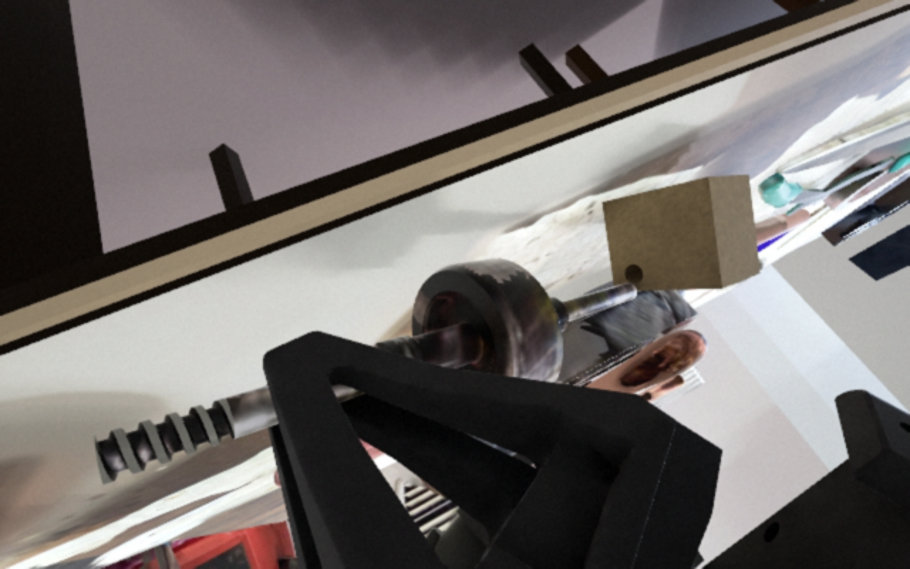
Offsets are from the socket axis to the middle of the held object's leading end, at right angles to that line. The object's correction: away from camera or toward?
Toward the camera.
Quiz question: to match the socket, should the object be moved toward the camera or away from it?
Toward it
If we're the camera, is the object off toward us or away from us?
away from us
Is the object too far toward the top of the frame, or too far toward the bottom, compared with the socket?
Too far toward the bottom
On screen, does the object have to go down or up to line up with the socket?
Up
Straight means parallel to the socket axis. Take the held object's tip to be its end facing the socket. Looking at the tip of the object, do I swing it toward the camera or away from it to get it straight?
Toward
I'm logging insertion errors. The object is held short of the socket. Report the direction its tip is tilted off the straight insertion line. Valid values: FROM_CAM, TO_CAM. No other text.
FROM_CAM
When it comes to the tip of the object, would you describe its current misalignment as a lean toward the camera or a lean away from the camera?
Away
